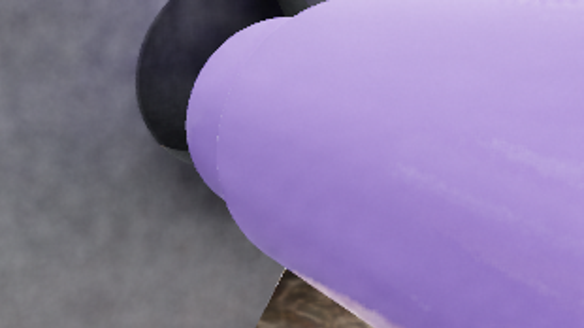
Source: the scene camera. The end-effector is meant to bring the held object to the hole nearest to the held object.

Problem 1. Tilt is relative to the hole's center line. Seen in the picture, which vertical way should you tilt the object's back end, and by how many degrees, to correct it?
Down, 3°
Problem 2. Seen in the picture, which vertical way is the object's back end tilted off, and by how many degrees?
Up, 3°
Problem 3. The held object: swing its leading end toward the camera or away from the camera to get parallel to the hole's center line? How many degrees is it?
3 degrees toward
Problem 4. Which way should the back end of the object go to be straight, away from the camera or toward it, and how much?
Away from the camera, 3 degrees.
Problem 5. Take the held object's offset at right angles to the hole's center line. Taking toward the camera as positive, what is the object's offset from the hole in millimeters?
-6.9 mm
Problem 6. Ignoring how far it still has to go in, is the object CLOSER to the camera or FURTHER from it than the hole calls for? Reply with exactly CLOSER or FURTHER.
FURTHER
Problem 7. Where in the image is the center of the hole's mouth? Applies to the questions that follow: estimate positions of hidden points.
(230, 72)
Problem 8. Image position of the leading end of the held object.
(275, 116)
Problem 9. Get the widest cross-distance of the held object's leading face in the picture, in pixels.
200
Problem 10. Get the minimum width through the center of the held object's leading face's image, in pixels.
176
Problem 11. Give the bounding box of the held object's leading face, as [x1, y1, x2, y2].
[183, 16, 367, 210]
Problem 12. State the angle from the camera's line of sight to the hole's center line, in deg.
24
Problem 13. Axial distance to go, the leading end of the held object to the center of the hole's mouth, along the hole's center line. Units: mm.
4.0 mm
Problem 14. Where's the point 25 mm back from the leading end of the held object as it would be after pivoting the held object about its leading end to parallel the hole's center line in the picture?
(368, 161)
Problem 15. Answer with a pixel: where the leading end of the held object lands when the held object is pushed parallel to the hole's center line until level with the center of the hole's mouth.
(263, 110)
